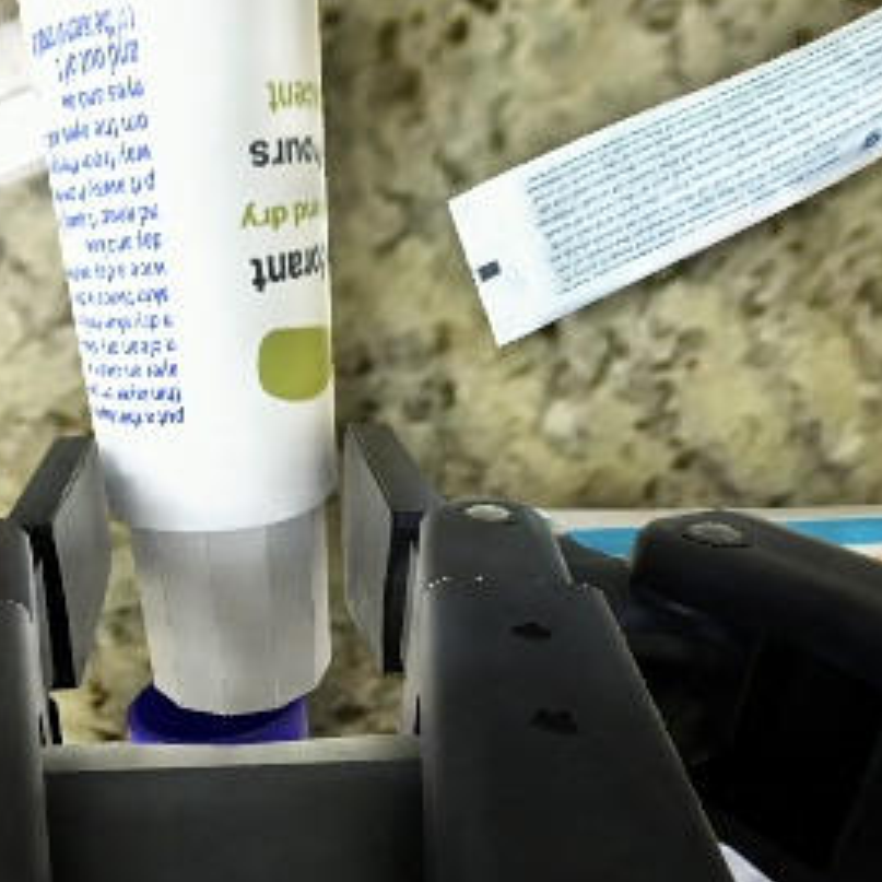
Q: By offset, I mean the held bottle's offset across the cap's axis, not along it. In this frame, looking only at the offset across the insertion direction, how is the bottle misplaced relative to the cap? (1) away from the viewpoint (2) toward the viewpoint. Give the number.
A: 2

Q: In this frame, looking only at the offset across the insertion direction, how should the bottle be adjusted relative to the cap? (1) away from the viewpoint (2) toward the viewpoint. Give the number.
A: 1

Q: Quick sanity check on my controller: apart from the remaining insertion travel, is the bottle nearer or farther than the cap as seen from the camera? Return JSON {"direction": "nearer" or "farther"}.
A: {"direction": "nearer"}

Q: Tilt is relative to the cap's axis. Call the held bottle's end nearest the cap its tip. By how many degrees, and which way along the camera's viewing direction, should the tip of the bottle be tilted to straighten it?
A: 8.9° toward the camera

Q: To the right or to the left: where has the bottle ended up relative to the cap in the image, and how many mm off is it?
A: To the right, 5.7 mm

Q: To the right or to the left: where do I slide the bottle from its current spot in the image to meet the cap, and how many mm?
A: To the left, 5.7 mm
